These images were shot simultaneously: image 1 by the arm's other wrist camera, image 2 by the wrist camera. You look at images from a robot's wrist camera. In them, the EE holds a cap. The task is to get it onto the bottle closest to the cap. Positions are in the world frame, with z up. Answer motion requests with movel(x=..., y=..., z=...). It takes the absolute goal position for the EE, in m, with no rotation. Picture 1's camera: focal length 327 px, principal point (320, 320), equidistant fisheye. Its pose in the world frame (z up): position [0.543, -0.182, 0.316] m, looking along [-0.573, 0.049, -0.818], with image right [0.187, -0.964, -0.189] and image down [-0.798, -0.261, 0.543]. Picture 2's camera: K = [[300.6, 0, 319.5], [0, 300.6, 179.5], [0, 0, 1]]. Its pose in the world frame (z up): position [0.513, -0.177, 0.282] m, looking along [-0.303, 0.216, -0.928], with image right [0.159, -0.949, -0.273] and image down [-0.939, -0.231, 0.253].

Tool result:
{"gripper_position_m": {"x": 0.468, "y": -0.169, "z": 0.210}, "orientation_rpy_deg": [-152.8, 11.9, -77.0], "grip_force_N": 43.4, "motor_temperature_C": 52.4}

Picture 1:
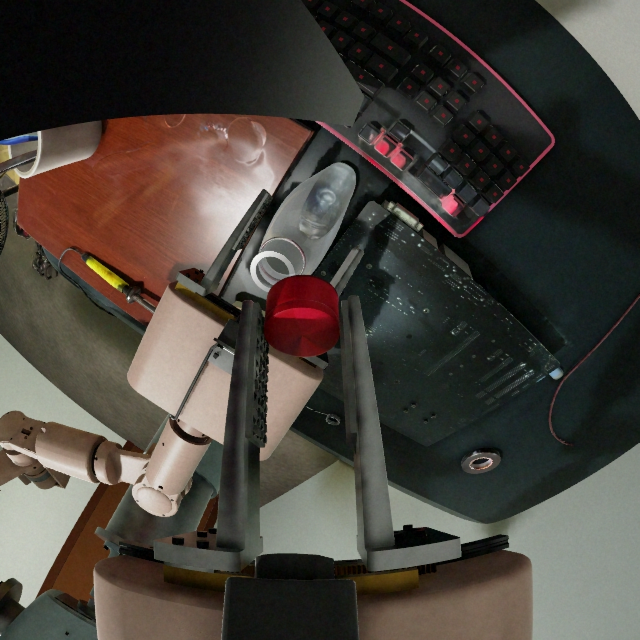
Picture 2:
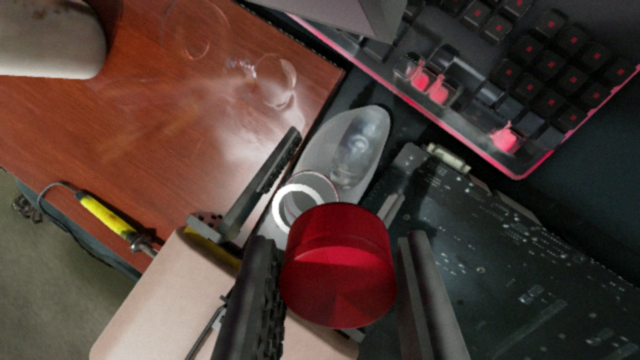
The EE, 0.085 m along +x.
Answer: movel(x=0.553, y=-0.169, z=0.210)
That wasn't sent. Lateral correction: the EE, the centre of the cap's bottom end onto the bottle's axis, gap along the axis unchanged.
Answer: movel(x=0.459, y=-0.145, z=0.210)
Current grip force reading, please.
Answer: 43.4 N
